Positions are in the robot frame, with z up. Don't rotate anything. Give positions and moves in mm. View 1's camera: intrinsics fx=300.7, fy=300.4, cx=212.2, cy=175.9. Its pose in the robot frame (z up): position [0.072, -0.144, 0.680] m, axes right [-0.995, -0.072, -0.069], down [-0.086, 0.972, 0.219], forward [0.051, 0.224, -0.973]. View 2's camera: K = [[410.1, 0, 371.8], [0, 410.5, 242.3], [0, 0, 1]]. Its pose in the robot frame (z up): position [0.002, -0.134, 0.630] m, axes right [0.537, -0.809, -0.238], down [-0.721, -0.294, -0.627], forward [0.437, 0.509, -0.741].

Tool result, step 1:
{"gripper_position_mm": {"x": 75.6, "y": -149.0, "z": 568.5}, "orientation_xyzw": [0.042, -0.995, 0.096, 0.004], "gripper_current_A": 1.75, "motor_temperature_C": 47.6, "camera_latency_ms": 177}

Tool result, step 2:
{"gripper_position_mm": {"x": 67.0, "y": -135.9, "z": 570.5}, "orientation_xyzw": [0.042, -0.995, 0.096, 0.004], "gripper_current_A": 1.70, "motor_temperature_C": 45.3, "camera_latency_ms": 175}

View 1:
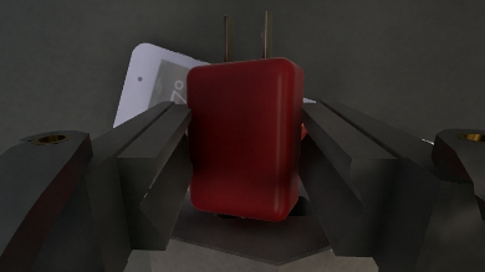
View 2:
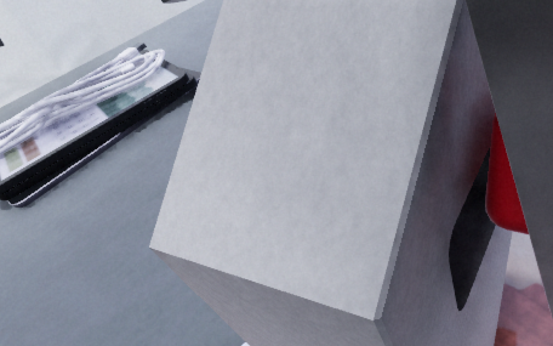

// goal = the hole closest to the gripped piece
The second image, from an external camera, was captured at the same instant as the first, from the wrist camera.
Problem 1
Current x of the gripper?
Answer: 67.0 mm

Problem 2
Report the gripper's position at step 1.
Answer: {"x": 75.6, "y": -149.0, "z": 568.5}
